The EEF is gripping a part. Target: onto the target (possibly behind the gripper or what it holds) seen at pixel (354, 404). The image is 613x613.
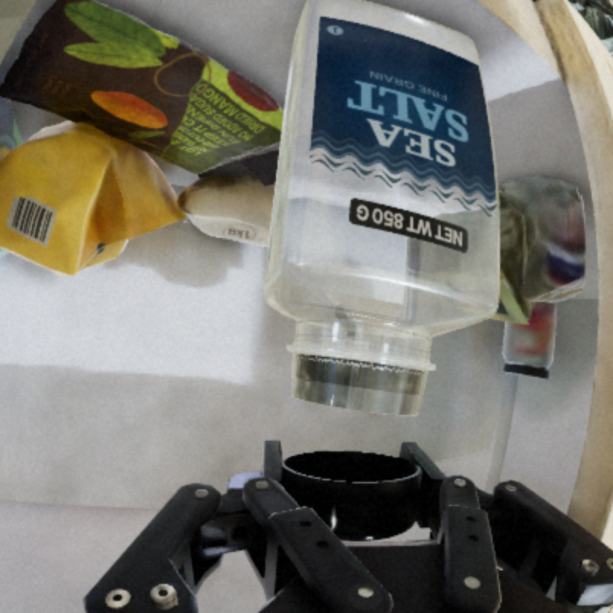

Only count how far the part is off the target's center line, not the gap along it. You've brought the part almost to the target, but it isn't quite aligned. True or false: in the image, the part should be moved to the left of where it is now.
True
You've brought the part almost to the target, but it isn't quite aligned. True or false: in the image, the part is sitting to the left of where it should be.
False
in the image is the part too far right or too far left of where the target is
too far right
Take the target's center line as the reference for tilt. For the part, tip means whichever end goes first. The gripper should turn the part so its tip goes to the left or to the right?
So the tip goes to the right.
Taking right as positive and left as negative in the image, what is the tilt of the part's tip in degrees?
-6°
